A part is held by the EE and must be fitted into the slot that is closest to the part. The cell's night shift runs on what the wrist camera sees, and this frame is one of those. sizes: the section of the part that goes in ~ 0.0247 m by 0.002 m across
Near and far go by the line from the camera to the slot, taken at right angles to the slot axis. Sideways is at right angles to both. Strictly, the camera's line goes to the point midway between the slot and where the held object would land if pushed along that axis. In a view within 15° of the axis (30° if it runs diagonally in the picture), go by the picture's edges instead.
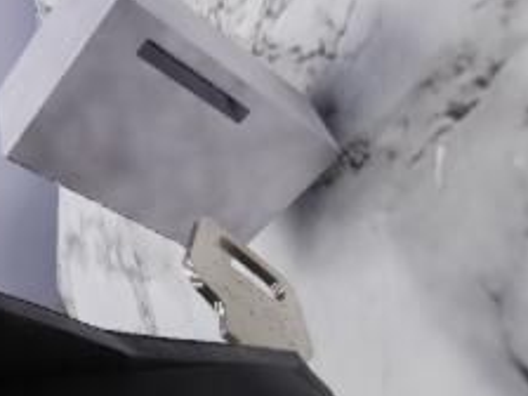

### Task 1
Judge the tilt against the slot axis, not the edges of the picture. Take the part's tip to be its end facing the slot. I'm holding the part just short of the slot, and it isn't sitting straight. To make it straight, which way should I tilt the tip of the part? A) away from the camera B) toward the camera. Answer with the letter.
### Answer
B

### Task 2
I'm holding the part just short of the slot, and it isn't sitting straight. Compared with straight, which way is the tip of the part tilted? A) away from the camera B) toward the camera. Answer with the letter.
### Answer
A

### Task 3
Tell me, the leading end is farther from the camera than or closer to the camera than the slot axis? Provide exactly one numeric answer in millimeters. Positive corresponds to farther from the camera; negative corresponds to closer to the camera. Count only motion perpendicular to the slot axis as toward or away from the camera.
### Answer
11.3

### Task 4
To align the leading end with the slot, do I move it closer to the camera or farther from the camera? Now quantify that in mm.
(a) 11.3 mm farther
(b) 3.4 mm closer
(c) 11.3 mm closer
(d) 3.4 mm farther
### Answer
c

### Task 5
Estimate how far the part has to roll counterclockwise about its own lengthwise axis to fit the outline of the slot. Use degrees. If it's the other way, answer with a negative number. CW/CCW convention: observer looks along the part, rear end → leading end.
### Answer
2

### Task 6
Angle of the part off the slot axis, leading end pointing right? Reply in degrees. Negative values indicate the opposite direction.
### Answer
9

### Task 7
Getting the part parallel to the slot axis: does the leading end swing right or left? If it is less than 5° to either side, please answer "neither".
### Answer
left
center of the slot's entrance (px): (196, 84)
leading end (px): (246, 252)
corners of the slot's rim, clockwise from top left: (147, 37), (251, 110), (238, 124), (135, 54)
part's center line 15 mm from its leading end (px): (250, 306)
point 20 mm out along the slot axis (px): (225, 145)
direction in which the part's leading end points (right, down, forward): [0.06, -0.61, 0.79]
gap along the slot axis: 33.4 mm
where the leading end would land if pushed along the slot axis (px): (198, 139)
